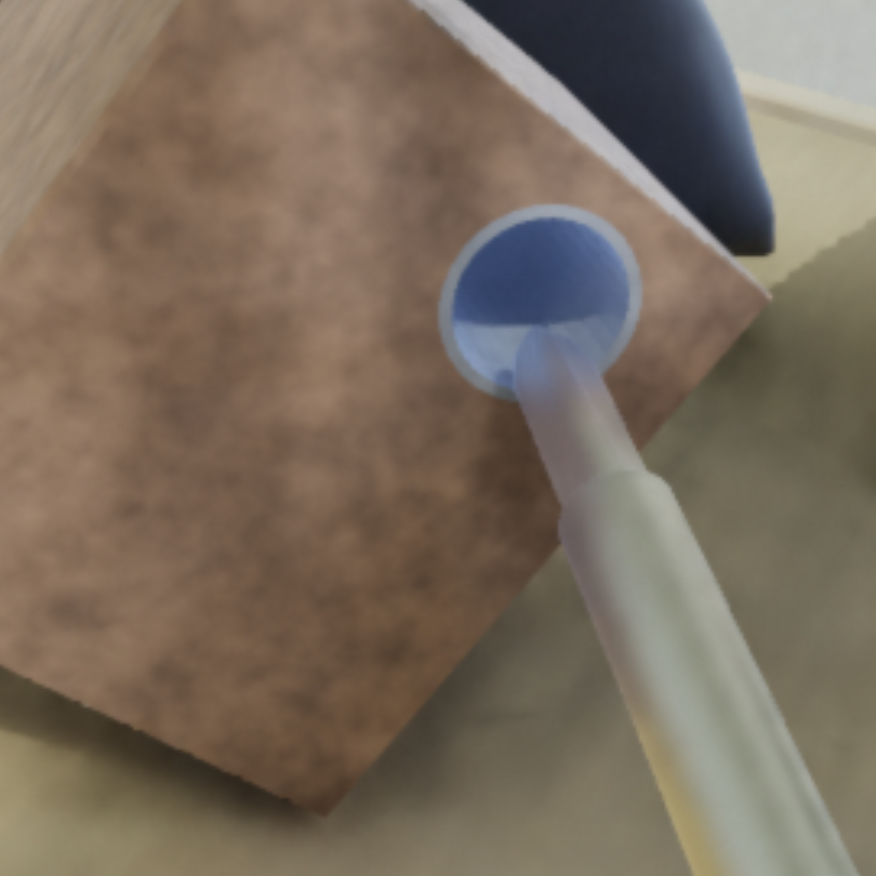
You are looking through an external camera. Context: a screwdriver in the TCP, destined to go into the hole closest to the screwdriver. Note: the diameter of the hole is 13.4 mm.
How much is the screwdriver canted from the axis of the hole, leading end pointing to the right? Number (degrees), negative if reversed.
+2

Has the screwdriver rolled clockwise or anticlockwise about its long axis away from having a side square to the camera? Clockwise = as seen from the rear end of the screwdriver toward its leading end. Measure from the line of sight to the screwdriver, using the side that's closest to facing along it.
anticlockwise

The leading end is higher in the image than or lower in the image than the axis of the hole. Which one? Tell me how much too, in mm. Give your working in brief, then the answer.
Leading end at (534, 331), hole at (541, 306)
Gap along the axis ≈ 0.7 mm
Pushed straight in, it lands at (532, 327)
Its miss has a component of 20.1 px toward the bottom of the picture
Scale that way ≈ 12.75 px/mm
Offset = 20.1 / 12.75 = 1.6 mm
Final answer: lower, 1.6 mm

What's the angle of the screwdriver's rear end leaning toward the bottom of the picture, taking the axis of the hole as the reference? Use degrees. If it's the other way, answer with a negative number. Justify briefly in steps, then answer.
Leading end at (534, 331)
30 mm back along its center line: (654, 600)
If it were straight, that would be at (675, 536)
The difference has a component of 64.5 px toward the bottom of the picture
At about 14.18 px/mm, that's 64.5 / 14.18 = 4.5 mm
Its rear end leans asin(4.5 / 30) = 9° that way, so its leading end points toward the top of the picture
Final answer: +9
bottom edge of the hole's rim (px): (542, 390)
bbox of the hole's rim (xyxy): [452, 218, 629, 390]
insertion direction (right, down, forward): [-0.29, -0.53, 0.79]
